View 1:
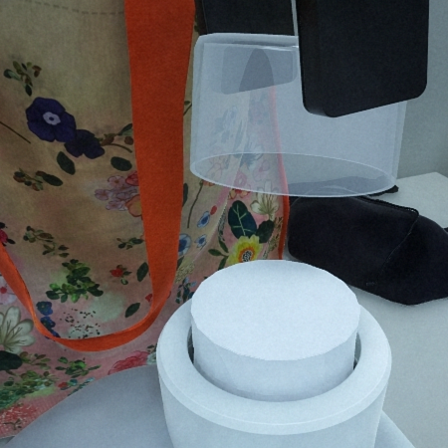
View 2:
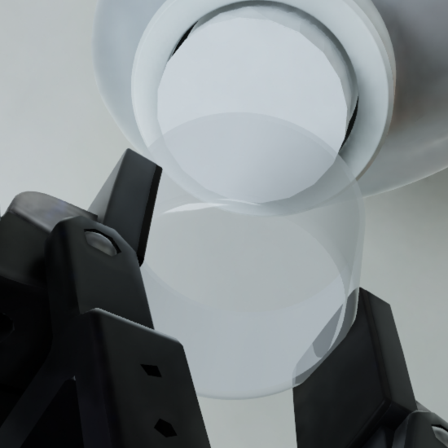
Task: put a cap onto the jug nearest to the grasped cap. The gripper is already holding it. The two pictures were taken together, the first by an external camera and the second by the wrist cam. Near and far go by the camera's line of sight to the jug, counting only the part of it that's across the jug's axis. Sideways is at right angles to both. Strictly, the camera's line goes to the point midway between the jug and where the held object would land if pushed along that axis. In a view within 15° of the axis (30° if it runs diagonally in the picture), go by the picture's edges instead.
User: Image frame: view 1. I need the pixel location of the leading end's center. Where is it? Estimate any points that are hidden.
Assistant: (292, 172)
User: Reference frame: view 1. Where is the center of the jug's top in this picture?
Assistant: (275, 302)
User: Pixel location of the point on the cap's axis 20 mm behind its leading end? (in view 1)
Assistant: (300, 76)
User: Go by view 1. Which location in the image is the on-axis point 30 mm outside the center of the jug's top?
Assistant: (281, 183)
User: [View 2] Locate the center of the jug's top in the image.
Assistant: (250, 113)
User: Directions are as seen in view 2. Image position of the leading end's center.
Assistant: (243, 219)
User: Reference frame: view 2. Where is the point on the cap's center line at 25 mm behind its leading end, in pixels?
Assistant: (226, 301)
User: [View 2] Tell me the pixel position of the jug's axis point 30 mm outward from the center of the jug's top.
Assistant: (221, 163)
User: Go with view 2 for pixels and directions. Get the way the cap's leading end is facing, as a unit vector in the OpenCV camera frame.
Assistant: [0.09, -0.55, 0.83]
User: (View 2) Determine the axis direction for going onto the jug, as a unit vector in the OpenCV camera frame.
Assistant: [0.16, -0.40, 0.90]
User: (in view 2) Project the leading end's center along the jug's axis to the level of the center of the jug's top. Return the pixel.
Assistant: (267, 168)
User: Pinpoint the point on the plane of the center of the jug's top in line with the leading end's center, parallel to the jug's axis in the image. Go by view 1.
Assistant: (286, 274)
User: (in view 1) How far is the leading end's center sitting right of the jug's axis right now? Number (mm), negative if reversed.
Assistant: 2.2
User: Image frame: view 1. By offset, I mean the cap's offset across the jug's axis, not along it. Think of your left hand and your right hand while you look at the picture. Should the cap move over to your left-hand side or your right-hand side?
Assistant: It should move over to the left-hand side.
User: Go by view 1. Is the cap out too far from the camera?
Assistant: Yes
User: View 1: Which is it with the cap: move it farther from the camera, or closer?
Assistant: Move it closer to the camera, 12.1 mm.
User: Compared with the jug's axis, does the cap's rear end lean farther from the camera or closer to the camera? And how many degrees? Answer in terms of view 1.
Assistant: Farther, 10.6°
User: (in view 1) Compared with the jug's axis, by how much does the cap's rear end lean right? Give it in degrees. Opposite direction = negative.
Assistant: 1.0
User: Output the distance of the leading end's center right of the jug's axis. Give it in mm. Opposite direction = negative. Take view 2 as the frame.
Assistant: 8.4
